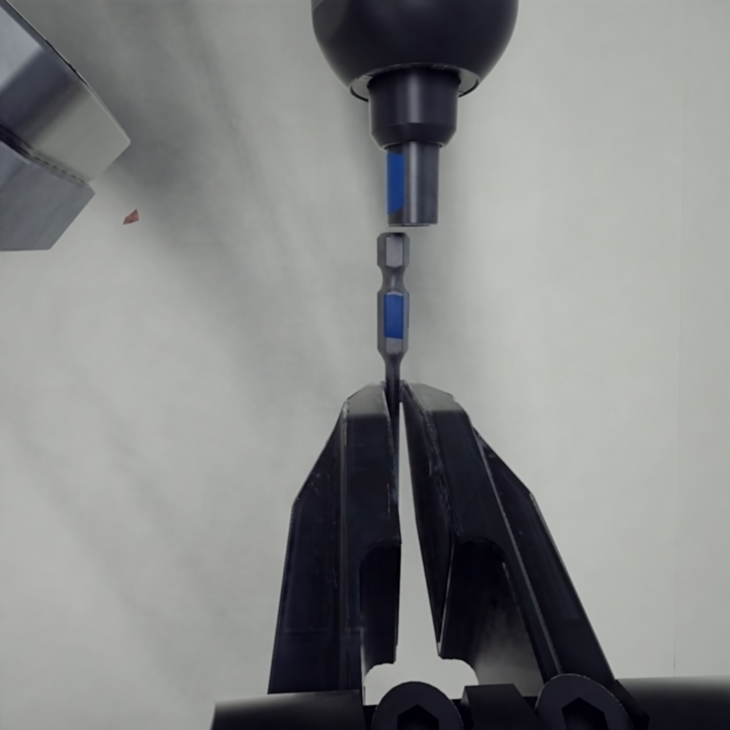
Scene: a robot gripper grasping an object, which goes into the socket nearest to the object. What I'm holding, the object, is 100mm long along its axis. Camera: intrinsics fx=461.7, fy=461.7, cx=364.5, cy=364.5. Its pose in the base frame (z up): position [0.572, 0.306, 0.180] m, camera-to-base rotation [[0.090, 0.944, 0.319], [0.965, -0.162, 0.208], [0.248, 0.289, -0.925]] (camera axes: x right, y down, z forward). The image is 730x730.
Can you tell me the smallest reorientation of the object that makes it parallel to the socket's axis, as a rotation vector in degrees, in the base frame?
[0, 1, 1]
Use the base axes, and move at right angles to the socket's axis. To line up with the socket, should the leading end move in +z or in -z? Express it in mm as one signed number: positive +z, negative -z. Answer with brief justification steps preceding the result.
Move right ≈ 3.9 mm, along [0.07, 0.94, 0.32]
Move away from the camera ≈ -6.1 mm, along [0.07, 0.32, -0.95]
z: 3.9 × 0.32 + -6.1 × -0.95 = 7.0 mm
=> 7.0
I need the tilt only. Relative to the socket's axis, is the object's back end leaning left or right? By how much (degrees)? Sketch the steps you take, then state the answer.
Leading end at (393, 232)
30 mm back along its center line: (392, 368)
If it were straight, that would be at (393, 367)
The difference has a component of 1.0 px left
At about 4.36 px/mm, that's 1.0 / 4.36 = 0.2 mm
Its back end leans asin(0.2 / 30) = 0° that way
=> 0°
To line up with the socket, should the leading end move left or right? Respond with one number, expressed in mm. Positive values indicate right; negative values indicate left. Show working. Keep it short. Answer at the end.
Leading end at (393, 232), socket at (412, 225)
Gap along the axis ≈ 1.1 mm
Pushed straight in, it lands at (393, 227)
Its miss has a component of 19.2 px left
Scale that way ≈ 4.87 px/mm
Offset = 19.2 / 4.87 = 3.9 mm
=> 3.9
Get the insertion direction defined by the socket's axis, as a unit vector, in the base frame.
[-1.00, 0.08, -0.04]
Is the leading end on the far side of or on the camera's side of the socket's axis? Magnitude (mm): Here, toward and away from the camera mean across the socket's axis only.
Unclear from this view: probably between 9.0 mm to the camera's side and 14.0 mm to the far side. A closer look or another angle would help.
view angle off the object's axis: 88°
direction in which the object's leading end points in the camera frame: [-0.01, -0.97, -0.24]
